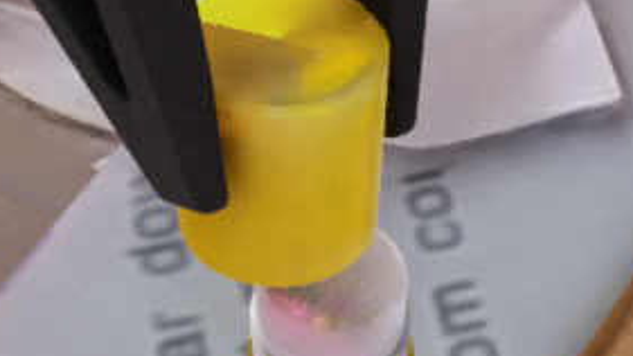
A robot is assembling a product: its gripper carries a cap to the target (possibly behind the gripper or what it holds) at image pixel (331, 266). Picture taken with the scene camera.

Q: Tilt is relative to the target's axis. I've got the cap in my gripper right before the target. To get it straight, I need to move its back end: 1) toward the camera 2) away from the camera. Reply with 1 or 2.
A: 1
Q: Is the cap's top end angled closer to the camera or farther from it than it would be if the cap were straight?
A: It's angled farther from the camera.
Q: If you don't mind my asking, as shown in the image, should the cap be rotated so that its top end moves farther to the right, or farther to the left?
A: Its top end should move 2° farther to the left.
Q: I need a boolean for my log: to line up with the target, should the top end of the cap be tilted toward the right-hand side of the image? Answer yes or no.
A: no
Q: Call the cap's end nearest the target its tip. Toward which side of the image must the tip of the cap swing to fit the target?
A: Right
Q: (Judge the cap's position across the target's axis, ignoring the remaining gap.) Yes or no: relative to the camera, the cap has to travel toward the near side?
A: Yes
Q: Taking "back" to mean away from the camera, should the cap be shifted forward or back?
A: forward
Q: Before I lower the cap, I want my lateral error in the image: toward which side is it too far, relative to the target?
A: The left.
